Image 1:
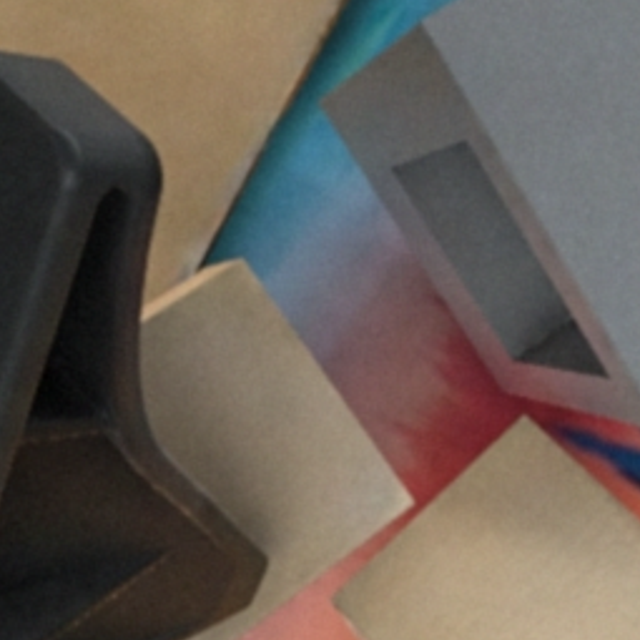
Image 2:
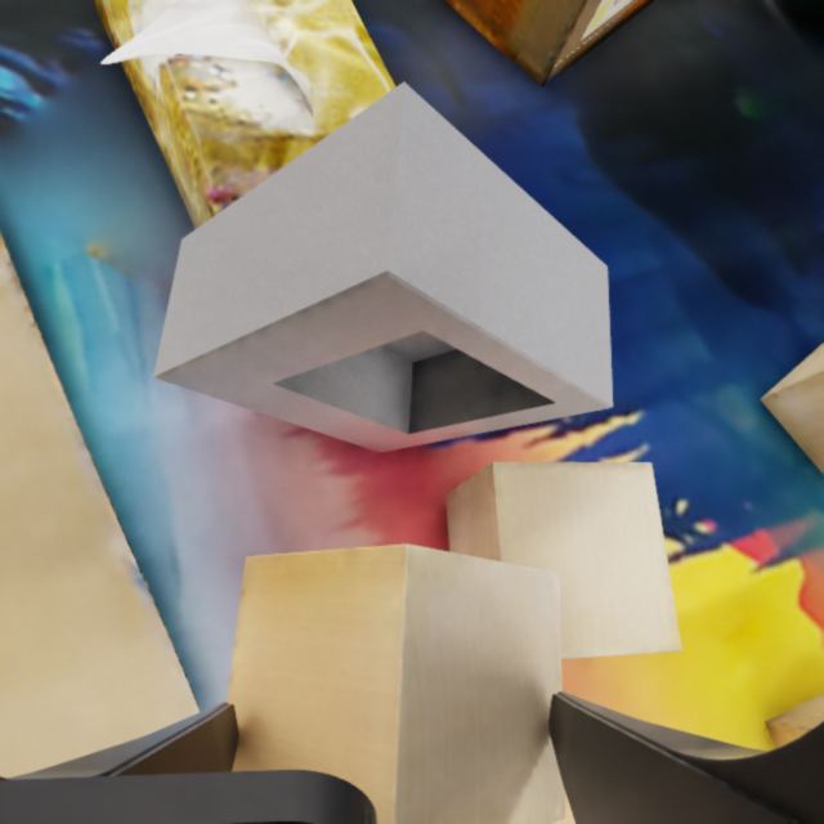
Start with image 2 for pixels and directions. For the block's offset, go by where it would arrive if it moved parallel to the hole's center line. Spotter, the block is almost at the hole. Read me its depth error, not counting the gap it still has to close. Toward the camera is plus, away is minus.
+6.2 mm

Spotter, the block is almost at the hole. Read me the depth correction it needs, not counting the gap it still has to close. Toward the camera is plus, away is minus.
-6.2 mm

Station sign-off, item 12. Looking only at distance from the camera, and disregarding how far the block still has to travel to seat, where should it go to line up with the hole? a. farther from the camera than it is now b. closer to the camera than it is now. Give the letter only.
a
